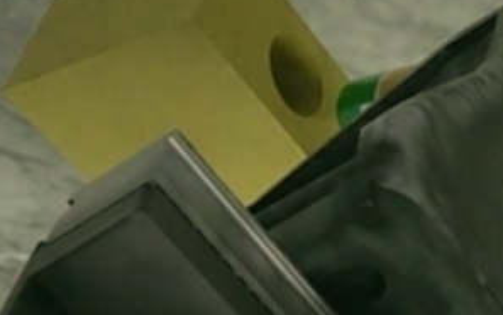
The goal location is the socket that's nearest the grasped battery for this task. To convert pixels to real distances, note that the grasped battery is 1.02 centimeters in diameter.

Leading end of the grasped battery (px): (355, 114)
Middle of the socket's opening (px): (296, 75)
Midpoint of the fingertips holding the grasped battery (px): (460, 110)
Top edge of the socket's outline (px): (281, 32)
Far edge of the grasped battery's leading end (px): (379, 106)
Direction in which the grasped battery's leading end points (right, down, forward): [-0.74, 0.12, 0.66]
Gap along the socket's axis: 7.7 mm
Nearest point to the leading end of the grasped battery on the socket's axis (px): (339, 60)
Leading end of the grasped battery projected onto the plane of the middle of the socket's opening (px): (313, 128)
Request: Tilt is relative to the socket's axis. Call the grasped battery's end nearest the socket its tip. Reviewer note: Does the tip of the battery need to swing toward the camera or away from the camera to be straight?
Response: The tip needs to swing 19° toward the camera.
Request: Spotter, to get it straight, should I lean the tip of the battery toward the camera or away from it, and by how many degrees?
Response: Toward the camera, 19°
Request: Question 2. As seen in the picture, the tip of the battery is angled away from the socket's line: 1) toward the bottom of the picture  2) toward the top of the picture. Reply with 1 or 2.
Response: 2
